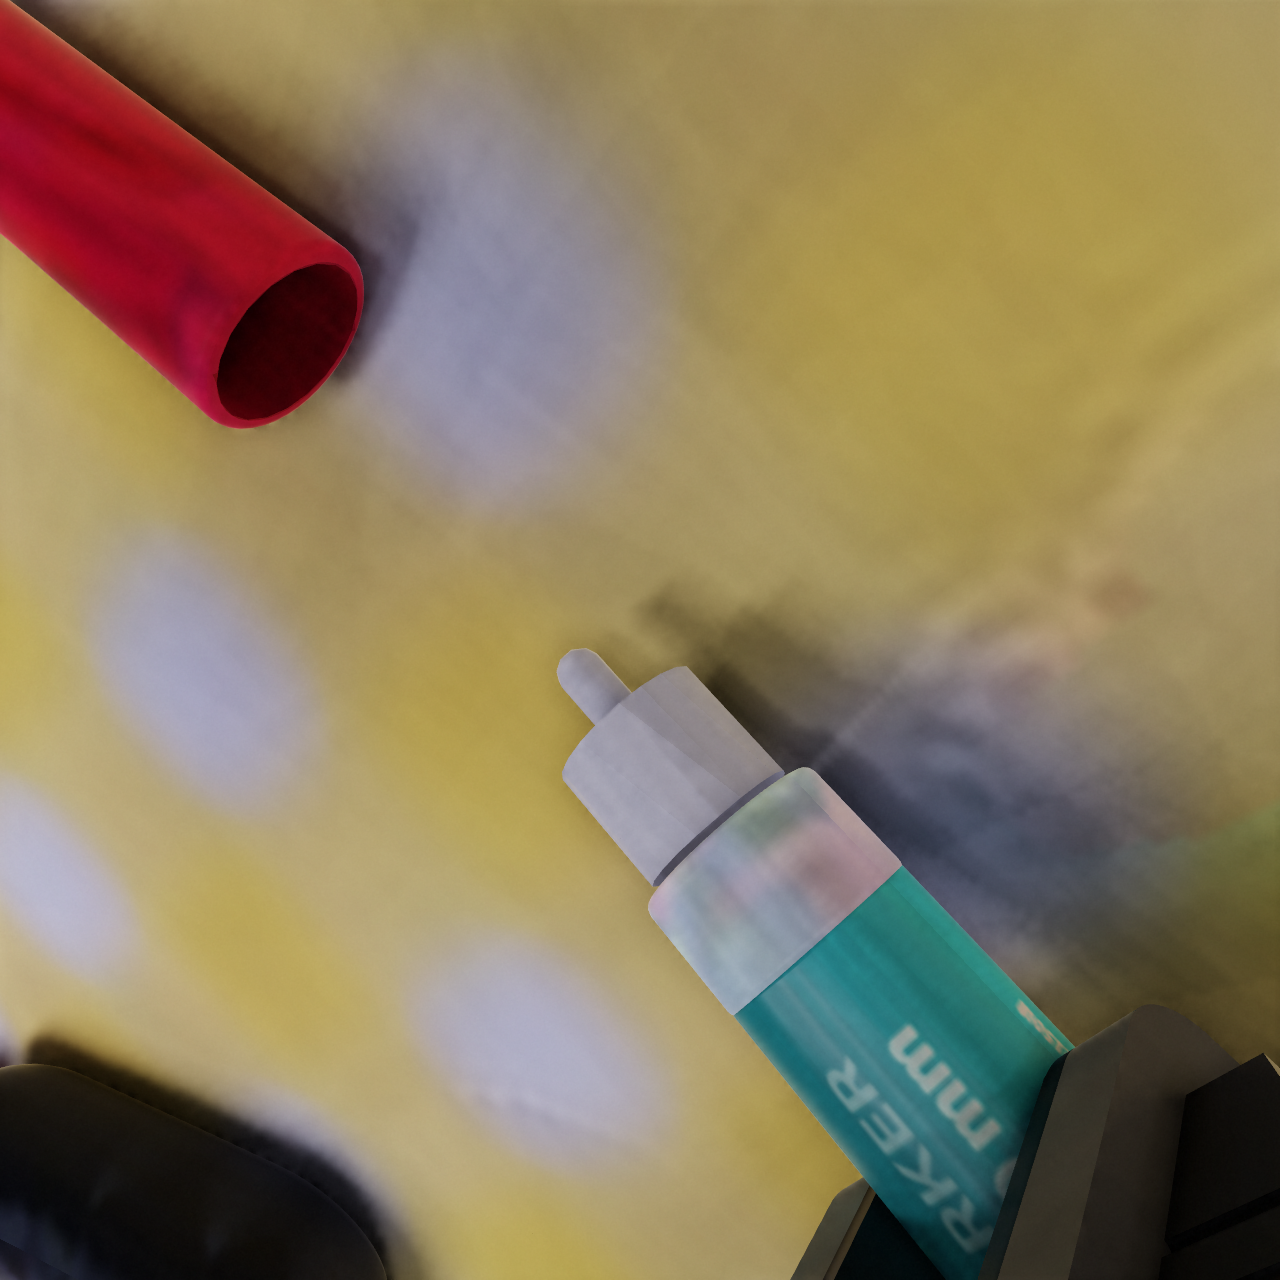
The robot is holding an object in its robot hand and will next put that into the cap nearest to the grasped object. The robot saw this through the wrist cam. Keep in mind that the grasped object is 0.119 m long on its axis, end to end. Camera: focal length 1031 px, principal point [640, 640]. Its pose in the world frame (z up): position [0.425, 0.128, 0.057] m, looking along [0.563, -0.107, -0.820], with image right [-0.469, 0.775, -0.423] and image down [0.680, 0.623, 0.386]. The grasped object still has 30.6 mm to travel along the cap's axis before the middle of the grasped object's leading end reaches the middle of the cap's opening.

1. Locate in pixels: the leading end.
[566, 655]
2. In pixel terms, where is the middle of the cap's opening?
[289, 343]
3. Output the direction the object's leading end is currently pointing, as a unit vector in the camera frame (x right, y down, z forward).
[-0.65, -0.70, 0.30]
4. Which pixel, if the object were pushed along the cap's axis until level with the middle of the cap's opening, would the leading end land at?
[268, 413]
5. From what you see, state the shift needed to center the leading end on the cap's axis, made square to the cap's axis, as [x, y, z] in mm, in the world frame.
[-6.6, 0.0, 0.3]
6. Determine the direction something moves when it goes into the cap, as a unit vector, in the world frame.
[0.00, -1.00, 0.00]
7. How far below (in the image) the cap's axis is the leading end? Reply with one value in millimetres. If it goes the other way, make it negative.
5.1
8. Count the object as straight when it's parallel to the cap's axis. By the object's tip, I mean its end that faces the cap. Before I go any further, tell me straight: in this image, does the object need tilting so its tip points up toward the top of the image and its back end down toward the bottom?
No
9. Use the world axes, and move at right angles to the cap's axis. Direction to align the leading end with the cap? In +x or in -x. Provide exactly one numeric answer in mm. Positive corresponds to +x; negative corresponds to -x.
-6.6
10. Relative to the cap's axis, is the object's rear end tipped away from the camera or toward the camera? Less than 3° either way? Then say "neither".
Toward
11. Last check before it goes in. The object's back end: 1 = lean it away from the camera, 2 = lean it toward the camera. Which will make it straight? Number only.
1
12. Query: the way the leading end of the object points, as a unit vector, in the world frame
[-0.01, -0.97, -0.24]
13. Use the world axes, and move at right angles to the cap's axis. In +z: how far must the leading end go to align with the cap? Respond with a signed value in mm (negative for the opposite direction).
0.3
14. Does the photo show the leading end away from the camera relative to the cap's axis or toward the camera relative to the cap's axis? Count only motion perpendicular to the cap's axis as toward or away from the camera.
Away
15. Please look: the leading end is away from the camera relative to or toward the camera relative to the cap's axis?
Away
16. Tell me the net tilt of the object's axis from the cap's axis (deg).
14.0
